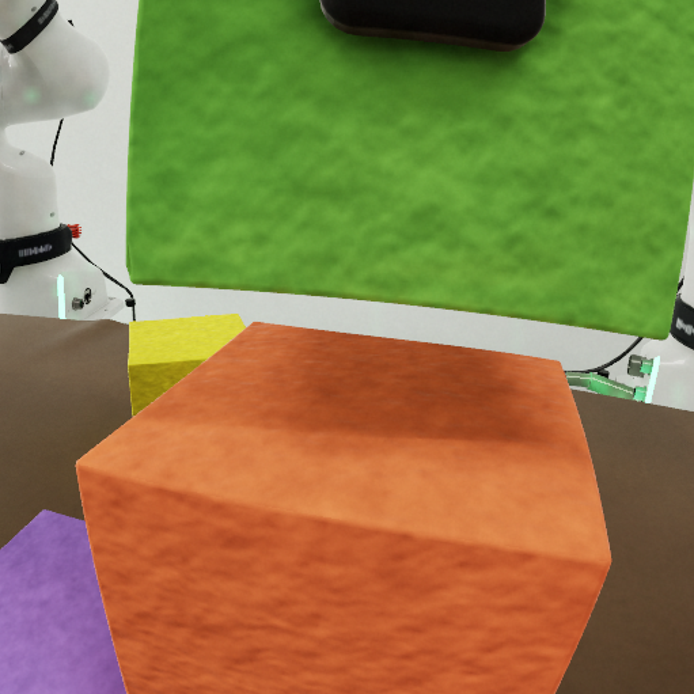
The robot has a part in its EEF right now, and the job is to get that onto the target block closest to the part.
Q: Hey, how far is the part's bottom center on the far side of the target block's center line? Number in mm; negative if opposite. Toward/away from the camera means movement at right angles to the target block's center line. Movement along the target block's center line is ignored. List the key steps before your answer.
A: Bottom at [393, 267], target block at [377, 398]
Gap along the axis ≈ 17.3 mm
Pushed straight on, it lands at [386, 371]
Its miss has a component of 26.9 px farther from the camera
Scale that way ≈ 2.44 px/mm
Offset = 26.9 / 2.44 = 11.0 mm
Answer: 11.0
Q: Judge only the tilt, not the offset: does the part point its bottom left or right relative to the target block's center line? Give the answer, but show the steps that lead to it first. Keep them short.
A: Bottom at [393, 267]
30 mm back along its center line: [410, 74]
If it were straight, that would be at [403, 72]
The difference has a component of 7.8 px right
At about 6.84 px/mm, that's 7.8 / 6.84 = 1.1 mm
Its rear end leans asin(1.1 / 30) = 2° that way, so its bottom points left
Answer: Left
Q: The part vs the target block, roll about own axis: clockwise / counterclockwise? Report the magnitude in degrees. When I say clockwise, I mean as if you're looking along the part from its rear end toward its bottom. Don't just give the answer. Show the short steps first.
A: Across its bottom, its midline runs from [195, 252] to [581, 292]
Matched to the target block, that would run from [208, 248] to [591, 299]
So it's rolled about 12° counterclockwise
Answer: Counterclockwise, 12°
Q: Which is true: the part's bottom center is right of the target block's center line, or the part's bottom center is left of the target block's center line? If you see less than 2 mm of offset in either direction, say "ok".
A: ok
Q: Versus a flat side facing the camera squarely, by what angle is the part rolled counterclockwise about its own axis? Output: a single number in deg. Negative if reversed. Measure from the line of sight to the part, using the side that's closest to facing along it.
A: 4
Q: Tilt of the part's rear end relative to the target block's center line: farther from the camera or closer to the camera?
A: Farther
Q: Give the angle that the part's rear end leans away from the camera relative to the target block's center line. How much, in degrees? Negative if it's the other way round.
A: 4
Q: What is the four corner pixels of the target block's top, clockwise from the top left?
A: [69, 463], [252, 319], [565, 359], [622, 562]
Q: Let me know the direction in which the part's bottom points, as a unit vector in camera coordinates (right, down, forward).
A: [-0.07, 0.92, 0.40]
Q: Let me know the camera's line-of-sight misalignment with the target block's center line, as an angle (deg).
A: 67°
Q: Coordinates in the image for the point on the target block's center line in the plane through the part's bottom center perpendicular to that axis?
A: [385, 282]
